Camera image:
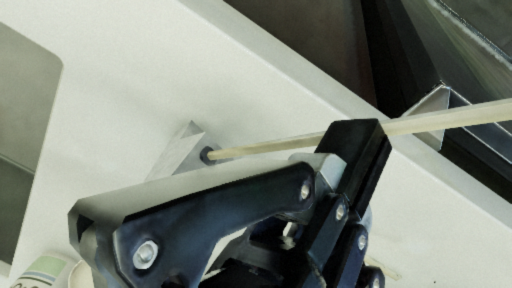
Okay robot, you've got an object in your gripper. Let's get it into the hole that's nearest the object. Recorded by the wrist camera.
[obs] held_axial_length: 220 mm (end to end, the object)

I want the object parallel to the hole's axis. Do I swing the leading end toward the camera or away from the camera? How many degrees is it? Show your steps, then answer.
If it were straight, the object would be seen about 26° from end-on
It's seen about 43° from end-on
Its tail end leans 43 - 26 = 17° away from the camera, so its leading end points toward the camera
=> 17° away
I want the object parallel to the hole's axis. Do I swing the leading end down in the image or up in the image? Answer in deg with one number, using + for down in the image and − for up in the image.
0
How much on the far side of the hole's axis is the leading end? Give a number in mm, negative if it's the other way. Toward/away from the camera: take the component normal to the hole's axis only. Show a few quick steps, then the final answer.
Leading end at (210, 155), hole at (208, 156)
Gap along the axis ≈ 2.4 mm
Pushed straight in, it lands at (208, 156)
Its miss has a component of 0.3 px toward the camera
Scale that way ≈ 1.55 px/mm
Offset = 0.3 / 1.55 = 0.2 mm
=> -0.2
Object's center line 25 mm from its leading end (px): (242, 150)
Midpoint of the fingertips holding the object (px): (360, 132)
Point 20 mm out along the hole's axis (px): (225, 153)
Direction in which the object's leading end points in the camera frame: [-0.76, 0.13, 0.63]
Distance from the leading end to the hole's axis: 0.2 mm
